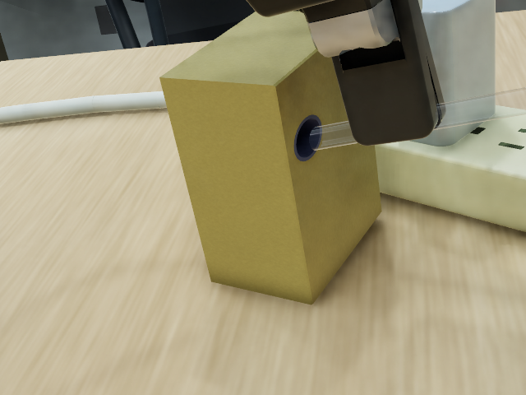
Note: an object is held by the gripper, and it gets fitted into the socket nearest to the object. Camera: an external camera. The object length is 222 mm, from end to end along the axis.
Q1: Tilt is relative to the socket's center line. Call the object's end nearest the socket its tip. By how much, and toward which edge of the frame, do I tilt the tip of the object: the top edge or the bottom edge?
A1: 15° toward the top edge
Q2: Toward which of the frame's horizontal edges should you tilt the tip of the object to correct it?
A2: Toward the top edge
